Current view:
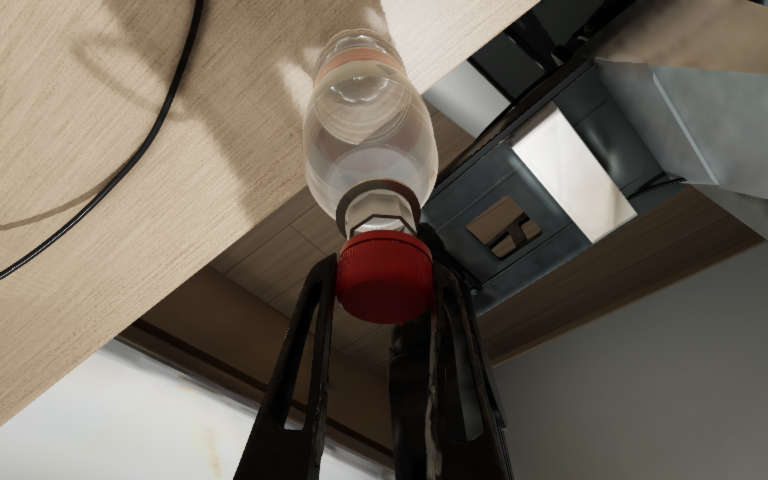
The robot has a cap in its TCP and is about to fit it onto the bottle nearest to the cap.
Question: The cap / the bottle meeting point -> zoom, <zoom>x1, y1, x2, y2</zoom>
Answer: <zoom>320, 190, 470, 340</zoom>
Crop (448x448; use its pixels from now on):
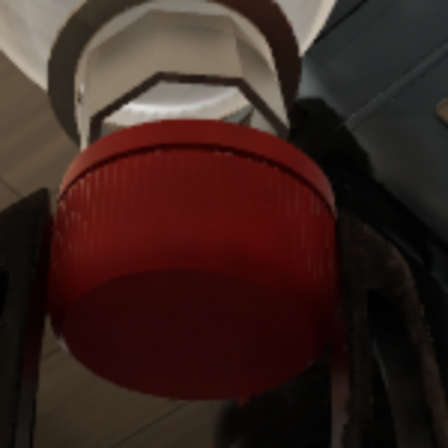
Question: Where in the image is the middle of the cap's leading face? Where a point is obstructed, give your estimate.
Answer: [197, 207]
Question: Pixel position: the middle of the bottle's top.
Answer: [185, 155]
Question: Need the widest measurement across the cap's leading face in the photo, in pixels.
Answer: 276
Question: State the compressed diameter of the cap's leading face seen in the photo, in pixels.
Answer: 165
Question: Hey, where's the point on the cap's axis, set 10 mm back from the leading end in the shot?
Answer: [192, 283]
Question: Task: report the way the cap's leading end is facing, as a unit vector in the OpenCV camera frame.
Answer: [0.06, -0.77, 0.63]
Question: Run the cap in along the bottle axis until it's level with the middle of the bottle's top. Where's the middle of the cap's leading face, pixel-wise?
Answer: [188, 142]
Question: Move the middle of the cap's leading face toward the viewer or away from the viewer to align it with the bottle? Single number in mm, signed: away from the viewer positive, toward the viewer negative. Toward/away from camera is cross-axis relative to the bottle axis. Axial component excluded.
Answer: 1.8
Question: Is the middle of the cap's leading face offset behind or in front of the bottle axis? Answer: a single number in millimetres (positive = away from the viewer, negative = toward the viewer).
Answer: -1.8
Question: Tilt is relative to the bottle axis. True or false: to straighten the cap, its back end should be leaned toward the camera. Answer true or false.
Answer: true
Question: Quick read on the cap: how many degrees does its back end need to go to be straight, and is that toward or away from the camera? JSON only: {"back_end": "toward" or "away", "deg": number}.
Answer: {"back_end": "toward", "deg": 12}
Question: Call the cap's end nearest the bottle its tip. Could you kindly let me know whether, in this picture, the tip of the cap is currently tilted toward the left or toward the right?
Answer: The tip is tilted toward the right.
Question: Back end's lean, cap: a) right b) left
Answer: b
